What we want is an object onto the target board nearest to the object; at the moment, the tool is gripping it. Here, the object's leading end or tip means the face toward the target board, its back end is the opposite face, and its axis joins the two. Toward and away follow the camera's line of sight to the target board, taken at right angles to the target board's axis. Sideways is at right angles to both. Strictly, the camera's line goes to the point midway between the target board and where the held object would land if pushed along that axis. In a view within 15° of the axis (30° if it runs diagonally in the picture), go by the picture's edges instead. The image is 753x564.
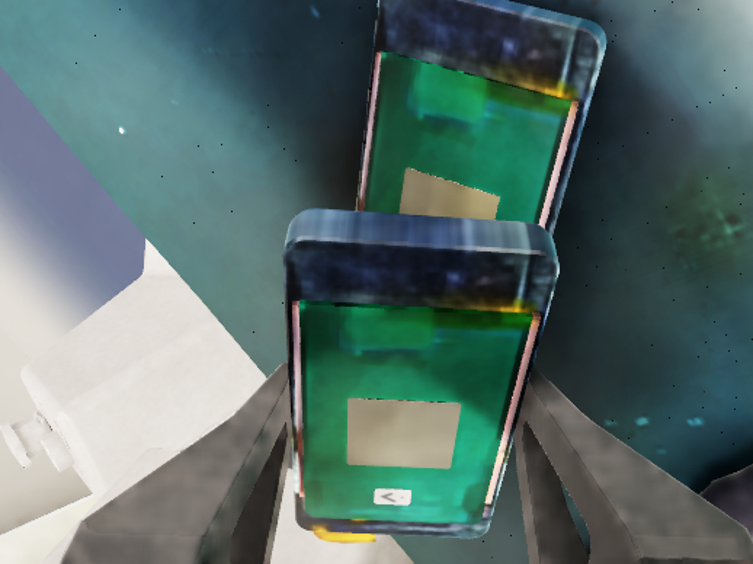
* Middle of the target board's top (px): x=447, y=220
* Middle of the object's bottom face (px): x=405, y=379
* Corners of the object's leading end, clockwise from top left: x=295, y=202, x=550, y=219, x=480, y=499, x=304, y=491
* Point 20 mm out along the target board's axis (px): x=420, y=257
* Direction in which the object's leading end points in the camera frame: [0.00, -0.62, 0.79]
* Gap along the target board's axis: 31.8 mm
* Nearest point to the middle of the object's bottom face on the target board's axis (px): x=403, y=282
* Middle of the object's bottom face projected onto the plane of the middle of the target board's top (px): x=446, y=309
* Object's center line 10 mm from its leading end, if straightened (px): x=390, y=405
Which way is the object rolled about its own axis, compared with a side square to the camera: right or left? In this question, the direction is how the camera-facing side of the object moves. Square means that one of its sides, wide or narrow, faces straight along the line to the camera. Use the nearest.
Right
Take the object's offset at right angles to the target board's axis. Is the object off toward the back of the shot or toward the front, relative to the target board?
Toward the back
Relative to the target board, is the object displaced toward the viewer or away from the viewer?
Away from the viewer
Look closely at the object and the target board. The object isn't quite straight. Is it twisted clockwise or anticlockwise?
anticlockwise
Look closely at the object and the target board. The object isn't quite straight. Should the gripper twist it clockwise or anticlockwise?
clockwise
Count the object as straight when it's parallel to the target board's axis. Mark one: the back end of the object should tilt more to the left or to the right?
left
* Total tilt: 23 deg
